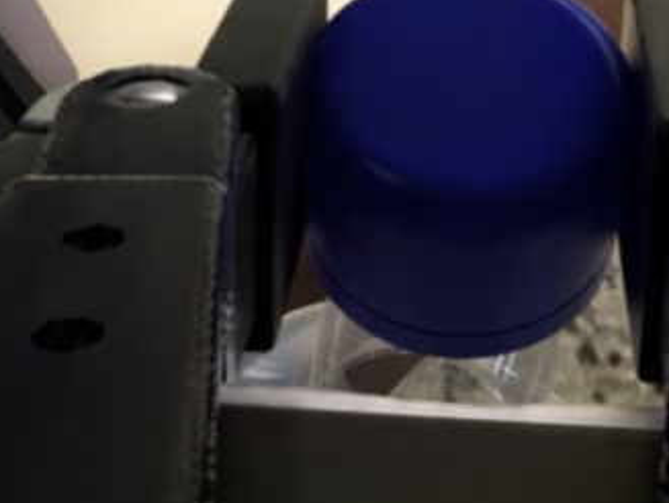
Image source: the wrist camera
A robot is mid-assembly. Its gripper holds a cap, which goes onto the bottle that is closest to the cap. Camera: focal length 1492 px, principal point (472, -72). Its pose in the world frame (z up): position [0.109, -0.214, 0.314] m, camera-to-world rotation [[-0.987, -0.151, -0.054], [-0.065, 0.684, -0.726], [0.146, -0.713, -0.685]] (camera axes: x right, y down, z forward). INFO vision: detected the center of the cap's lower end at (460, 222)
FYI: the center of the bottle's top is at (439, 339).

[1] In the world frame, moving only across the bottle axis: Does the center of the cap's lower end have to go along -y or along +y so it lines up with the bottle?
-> +y
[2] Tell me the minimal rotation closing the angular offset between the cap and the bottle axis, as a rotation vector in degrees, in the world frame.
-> [0, -6, 0]
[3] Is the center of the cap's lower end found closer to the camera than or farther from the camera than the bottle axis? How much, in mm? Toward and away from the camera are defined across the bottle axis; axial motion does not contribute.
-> farther, 2.4 mm
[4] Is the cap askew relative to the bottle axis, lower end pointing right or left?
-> right
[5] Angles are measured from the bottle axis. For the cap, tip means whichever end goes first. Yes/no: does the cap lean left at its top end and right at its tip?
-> yes
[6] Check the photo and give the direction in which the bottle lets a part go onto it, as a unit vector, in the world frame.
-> [0.00, 0.00, -1.00]
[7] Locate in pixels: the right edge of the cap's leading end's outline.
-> (613, 251)
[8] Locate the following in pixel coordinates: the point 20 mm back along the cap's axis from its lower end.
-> (467, 88)
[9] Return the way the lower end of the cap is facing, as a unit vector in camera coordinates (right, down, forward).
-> [-0.04, 0.72, 0.69]
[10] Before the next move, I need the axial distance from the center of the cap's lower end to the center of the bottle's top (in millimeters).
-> 17.2 mm
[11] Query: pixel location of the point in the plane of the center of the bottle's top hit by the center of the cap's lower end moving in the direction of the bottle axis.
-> (437, 317)
